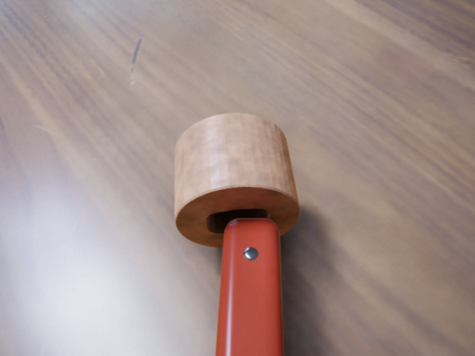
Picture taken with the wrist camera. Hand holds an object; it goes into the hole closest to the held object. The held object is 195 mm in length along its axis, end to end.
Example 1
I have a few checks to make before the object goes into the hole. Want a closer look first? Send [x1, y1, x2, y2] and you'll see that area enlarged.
[170, 136, 390, 356]
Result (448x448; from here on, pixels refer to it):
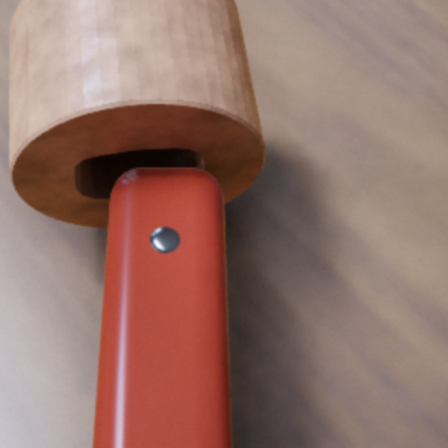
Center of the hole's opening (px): (138, 173)
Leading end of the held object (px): (167, 177)
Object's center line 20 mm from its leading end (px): (165, 298)
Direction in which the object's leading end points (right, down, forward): [0.04, -0.77, 0.64]
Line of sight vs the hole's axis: 61°
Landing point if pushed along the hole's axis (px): (166, 169)
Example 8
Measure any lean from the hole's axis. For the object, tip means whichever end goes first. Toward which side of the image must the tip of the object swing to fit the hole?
Left
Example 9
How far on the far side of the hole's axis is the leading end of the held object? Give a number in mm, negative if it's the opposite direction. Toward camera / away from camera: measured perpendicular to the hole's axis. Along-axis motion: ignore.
-0.3
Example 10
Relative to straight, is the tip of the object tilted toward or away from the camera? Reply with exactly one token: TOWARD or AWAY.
AWAY
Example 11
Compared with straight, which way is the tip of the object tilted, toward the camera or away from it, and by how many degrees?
Away from the camera, 5°
